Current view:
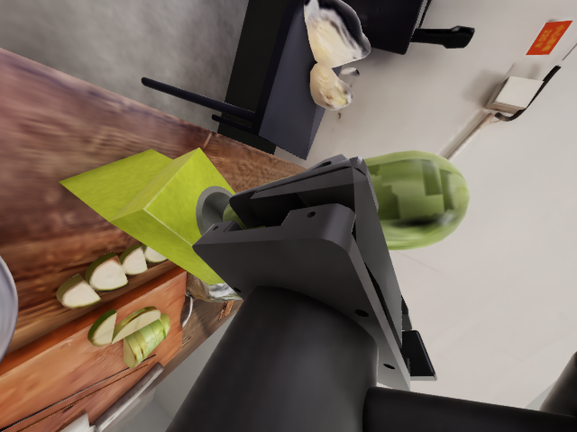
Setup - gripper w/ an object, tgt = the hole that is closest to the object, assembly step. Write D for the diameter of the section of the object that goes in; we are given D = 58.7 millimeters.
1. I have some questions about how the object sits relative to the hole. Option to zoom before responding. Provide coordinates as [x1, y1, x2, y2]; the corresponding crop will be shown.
[120, 80, 460, 420]
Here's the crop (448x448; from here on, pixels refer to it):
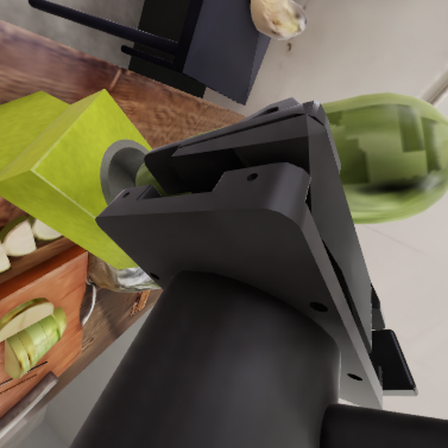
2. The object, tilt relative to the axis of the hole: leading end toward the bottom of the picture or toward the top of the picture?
up
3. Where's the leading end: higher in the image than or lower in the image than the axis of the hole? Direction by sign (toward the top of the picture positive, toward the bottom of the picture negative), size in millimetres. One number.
-3.7
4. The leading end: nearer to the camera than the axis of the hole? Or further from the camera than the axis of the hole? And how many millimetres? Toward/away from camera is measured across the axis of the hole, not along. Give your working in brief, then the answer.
Leading end at (157, 184), hole at (139, 184)
Gap along the axis ≈ 8.3 mm
Pushed straight in, it lands at (149, 186)
Its miss has a component of 9.3 px further from the camera
Scale that way ≈ 0.75 px/mm
Offset = 9.3 / 0.75 = 12.4 mm
Answer: 12.4 mm further
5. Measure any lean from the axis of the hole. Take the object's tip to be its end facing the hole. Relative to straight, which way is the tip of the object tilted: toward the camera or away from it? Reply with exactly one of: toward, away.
away
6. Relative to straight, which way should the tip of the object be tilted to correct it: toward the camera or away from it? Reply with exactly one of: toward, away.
toward
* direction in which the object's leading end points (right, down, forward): [-0.81, 0.09, 0.58]
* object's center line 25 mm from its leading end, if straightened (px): (182, 177)
